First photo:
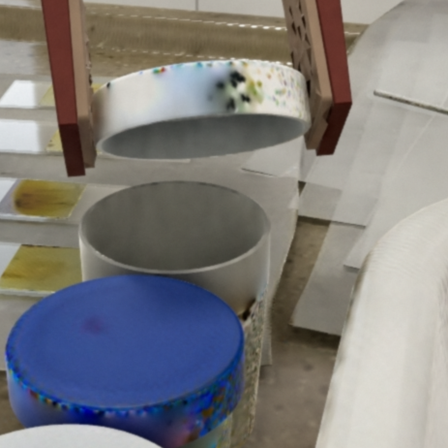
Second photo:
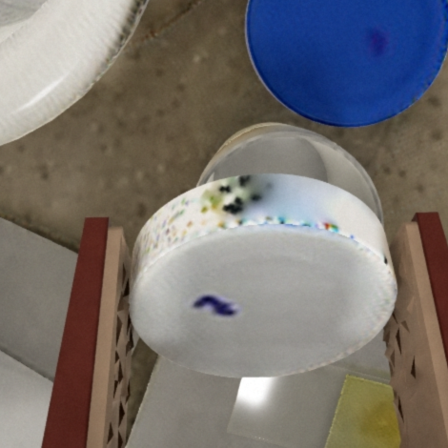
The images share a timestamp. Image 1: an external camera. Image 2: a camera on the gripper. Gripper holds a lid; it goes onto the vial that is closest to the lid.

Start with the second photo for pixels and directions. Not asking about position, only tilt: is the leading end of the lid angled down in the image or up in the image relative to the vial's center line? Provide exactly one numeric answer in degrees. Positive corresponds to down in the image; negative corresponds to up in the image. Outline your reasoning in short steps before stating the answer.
Leading end at (260, 260)
10 mm back along its center line: (264, 312)
If it were straight, that would be at (263, 280)
The difference has a component of 37.0 px down in the image
At about 6.29 px/mm, that's 37.0 / 6.29 = 5.9 mm
Its back end leans asin(5.9 / 10) = 36° that way, so its leading end points up in the image
So: -36
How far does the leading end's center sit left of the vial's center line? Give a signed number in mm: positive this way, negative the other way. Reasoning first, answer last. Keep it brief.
Leading end at (260, 260), vial at (286, 229)
Gap along the axis ≈ 17.9 mm
Pushed straight on, it lands at (255, 233)
Its miss has a component of 31.0 px left
Scale that way ≈ 5.08 px/mm
Offset = 31.0 / 5.08 = 6.1 mm
So: 6.1
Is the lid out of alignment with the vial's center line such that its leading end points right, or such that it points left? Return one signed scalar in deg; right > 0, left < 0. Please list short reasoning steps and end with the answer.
Leading end at (260, 260)
10 mm back along its center line: (264, 312)
If it were straight, that would be at (263, 280)
The difference has a component of 1.2 px right
At about 6.41 px/mm, that's 1.2 / 6.41 = 0.2 mm
Its back end leans asin(0.2 / 10) = 1° that way, so its leading end points left
So: -1
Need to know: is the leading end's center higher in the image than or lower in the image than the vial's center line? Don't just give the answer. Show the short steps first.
Leading end at (260, 260), vial at (286, 229)
Gap along the axis ≈ 17.9 mm
Pushed straight on, it lands at (255, 233)
Its miss has a component of 3.6 px down in the image
Scale that way ≈ 5.02 px/mm
Offset = 3.6 / 5.02 = 0.7 mm
So: lower
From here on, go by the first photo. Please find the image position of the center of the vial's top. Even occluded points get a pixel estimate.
(175, 222)
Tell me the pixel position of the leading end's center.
(203, 138)
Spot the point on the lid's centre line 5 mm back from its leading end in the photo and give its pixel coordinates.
(201, 113)
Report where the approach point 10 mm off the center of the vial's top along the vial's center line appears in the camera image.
(174, 178)
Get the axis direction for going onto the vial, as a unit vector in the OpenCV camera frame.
[-0.02, 0.88, 0.47]
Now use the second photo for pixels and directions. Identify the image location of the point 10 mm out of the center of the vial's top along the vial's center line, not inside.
(291, 243)
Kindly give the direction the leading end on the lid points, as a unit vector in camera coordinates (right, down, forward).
[-0.06, -0.64, 0.77]
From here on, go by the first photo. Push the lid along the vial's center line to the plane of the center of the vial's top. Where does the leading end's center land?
(204, 218)
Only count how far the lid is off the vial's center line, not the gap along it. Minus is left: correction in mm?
-6.0 mm
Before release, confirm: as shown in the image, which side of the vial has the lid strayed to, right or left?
Right
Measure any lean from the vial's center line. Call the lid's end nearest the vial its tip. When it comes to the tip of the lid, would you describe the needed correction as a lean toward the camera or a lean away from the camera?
Away
